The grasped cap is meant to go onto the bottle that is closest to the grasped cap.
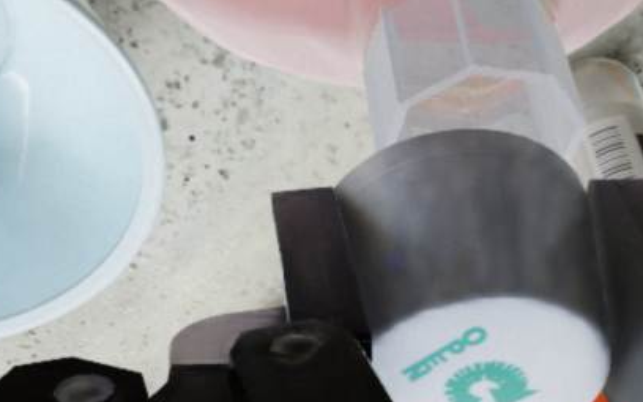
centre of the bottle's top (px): (481,145)
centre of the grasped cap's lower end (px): (451,228)
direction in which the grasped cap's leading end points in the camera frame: [-0.06, -0.73, 0.68]
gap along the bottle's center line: 17 mm
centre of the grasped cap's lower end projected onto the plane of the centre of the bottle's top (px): (431,132)
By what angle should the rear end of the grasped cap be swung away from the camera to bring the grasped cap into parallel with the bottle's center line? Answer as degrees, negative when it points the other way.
0
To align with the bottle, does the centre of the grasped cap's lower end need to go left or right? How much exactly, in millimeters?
right, 6 mm
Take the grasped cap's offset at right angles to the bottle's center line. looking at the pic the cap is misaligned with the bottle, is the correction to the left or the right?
to the right
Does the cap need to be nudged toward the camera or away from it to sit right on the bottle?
Away from it
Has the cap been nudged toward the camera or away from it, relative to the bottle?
Toward it
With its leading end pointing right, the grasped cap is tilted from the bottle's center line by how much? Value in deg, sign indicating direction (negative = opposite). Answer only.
+1
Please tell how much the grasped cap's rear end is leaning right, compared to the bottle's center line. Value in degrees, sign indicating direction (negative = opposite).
-1
